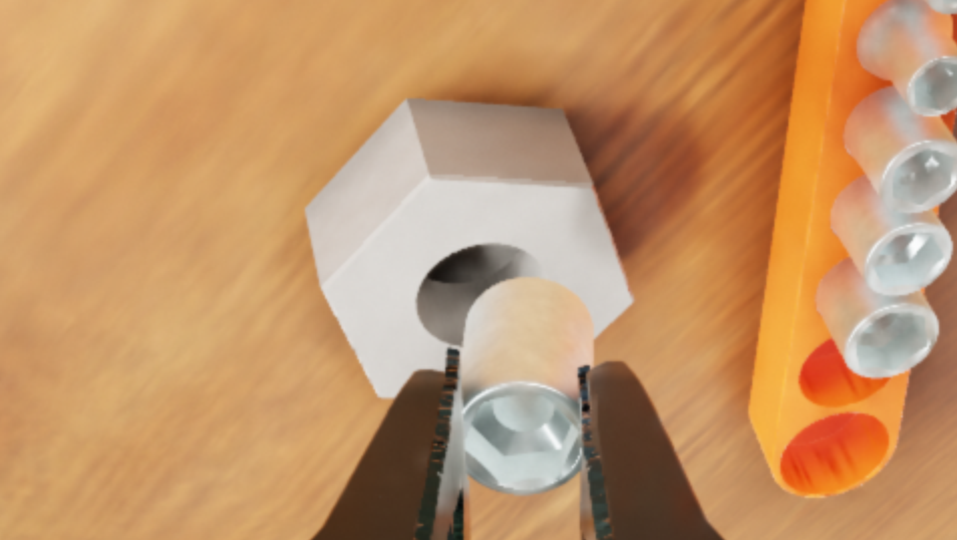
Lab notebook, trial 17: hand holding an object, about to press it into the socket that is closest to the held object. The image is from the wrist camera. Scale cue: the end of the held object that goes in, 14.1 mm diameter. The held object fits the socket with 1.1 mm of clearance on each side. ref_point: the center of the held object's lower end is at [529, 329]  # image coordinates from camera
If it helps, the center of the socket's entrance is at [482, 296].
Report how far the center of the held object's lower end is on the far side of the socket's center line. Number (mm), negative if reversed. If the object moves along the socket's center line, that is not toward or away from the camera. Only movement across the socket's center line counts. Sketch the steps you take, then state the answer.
Leading end at [529, 329], socket at [482, 296]
Gap along the axis ≈ 19.1 mm
Pushed straight in, it lands at [494, 222]
Its miss has a component of 67.1 px toward the camera
Scale that way ≈ 6.47 px/mm
Offset = 67.1 / 6.47 = 10.4 mm
So: -10.4

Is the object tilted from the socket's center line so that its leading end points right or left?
Right

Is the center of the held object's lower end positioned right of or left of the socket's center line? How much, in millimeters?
Right, 3.9 mm

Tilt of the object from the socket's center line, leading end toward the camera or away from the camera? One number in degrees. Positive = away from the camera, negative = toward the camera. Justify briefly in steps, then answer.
Leading end at [529, 329]
20 mm back along its center line: [524, 438]
If it were straight, that would be at [572, 460]
The difference has a component of 29.1 px toward the camera
At about 6.94 px/mm, that's 29.1 / 6.94 = 4.2 mm
Its rear end leans asin(4.2 / 20) = 12° that way, so its leading end points away from the camera
So: 12
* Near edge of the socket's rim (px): [466, 247]
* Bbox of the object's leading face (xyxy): [465, 274, 593, 383]
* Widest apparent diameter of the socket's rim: 135 px
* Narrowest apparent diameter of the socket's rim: 101 px
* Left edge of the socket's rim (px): [418, 317]
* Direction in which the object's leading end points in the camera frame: [0.04, -0.53, 0.84]
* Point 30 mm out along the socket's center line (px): [537, 474]
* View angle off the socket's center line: 42°
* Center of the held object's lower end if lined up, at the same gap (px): [515, 405]
